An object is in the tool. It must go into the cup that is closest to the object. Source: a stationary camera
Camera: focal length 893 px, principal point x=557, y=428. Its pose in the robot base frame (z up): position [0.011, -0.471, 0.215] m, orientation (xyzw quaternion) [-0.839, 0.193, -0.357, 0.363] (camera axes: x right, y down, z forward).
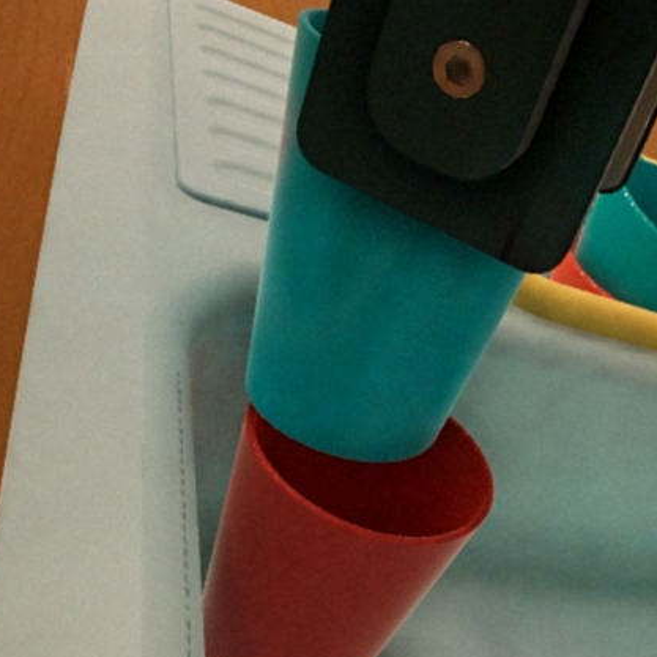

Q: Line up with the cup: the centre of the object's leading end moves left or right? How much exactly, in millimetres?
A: 7.6 mm right
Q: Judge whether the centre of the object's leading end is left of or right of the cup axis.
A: left
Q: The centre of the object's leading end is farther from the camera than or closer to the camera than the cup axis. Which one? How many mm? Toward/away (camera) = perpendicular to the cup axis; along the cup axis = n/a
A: 2.4 mm farther
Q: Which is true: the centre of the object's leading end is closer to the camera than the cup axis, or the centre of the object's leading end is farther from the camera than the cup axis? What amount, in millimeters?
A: 2.4 mm farther
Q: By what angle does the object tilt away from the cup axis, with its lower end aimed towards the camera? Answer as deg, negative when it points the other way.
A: 3
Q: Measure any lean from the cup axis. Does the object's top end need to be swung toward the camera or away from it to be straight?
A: The top end needs to be swung toward the camera.
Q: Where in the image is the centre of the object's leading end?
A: x=345, y=402
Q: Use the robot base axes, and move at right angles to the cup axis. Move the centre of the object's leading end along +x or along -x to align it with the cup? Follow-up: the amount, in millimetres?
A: 3.8 mm +x
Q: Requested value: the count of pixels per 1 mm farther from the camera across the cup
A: 3.6
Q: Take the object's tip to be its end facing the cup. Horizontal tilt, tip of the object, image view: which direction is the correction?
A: Left
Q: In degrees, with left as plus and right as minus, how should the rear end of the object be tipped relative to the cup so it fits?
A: -5°
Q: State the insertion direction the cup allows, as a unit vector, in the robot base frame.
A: [0.00, 0.00, -1.00]
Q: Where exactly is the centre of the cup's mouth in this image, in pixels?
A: x=377, y=446
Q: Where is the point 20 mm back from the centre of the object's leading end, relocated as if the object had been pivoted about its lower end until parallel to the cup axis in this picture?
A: x=391, y=301
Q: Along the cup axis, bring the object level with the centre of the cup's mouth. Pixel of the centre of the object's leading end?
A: x=337, y=419
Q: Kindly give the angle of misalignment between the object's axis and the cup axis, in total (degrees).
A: 5
